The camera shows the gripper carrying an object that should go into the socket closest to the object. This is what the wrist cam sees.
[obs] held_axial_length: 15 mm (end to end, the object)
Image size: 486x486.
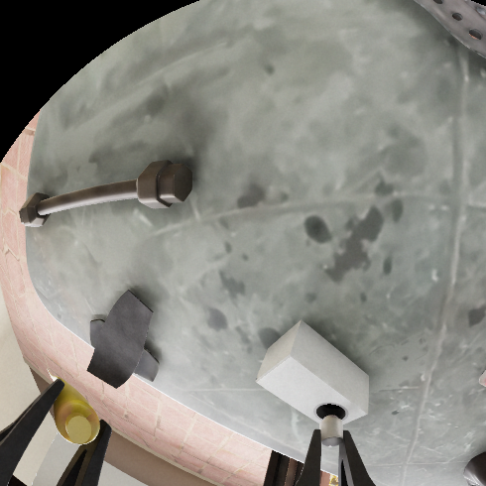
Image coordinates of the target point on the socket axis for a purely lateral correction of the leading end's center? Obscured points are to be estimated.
(330, 418)
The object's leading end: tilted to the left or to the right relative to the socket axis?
Left
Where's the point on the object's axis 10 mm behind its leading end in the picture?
(332, 434)
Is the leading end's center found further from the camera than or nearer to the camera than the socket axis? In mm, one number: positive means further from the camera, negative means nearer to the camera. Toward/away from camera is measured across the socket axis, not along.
0
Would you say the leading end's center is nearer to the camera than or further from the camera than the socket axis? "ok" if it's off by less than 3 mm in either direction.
ok
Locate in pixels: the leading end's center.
(330, 418)
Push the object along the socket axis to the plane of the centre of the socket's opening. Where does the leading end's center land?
(331, 412)
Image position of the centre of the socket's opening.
(330, 413)
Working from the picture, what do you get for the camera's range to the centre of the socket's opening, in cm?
14.9 cm
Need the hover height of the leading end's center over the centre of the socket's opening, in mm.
4
